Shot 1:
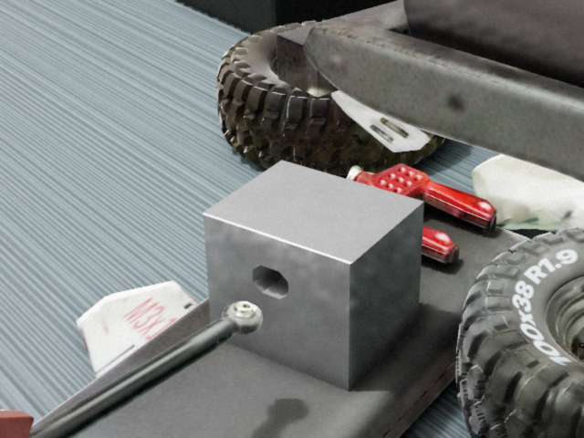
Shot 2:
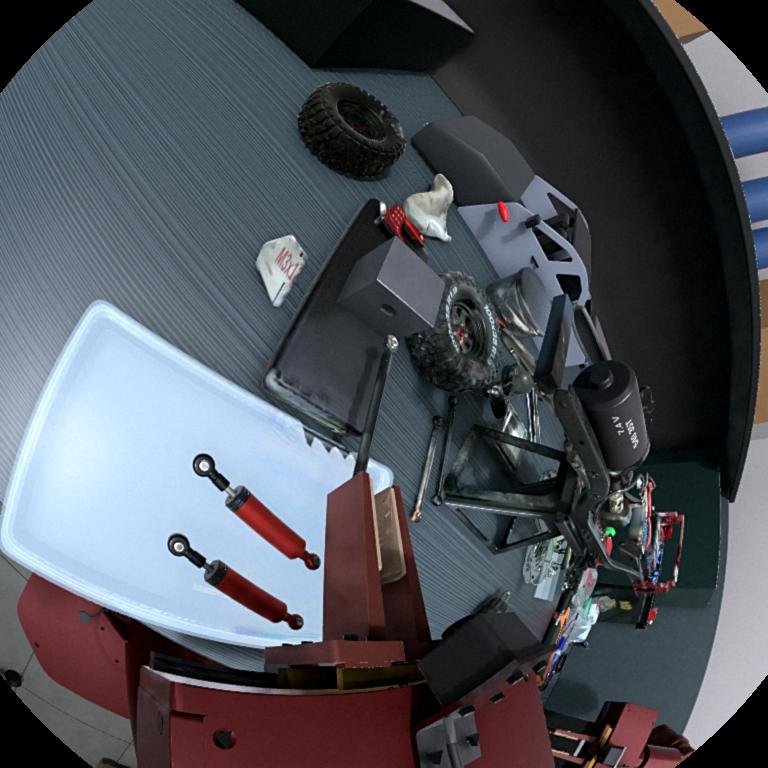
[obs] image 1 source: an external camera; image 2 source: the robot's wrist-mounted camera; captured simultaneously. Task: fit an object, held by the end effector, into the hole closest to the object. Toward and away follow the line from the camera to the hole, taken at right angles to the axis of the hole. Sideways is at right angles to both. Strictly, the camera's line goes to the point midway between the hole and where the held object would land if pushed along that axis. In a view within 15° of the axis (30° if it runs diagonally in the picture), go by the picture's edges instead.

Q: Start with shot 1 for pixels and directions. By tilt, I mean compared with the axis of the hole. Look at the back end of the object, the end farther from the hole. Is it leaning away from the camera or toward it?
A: Toward it
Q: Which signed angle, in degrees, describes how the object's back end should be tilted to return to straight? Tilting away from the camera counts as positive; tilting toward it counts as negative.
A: +6.2°
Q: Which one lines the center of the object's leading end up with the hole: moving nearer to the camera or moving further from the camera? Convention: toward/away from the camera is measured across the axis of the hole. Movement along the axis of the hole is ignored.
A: Further
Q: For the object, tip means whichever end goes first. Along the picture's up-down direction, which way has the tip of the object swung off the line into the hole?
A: Downward
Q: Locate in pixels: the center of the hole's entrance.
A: x=270, y=282
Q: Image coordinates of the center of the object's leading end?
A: x=253, y=310
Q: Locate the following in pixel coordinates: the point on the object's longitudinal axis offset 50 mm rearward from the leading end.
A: x=114, y=398
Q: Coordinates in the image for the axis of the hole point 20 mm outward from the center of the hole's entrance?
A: x=223, y=319
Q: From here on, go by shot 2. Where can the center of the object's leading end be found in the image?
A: x=391, y=337
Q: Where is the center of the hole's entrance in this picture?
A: x=388, y=310
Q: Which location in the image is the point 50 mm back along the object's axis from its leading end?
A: x=372, y=418
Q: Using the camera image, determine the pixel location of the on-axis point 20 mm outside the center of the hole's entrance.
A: x=378, y=338
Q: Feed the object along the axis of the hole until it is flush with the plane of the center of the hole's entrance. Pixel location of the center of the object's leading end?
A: x=399, y=315
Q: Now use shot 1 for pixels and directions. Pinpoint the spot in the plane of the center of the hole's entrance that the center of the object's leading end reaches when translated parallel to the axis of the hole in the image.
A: x=290, y=281
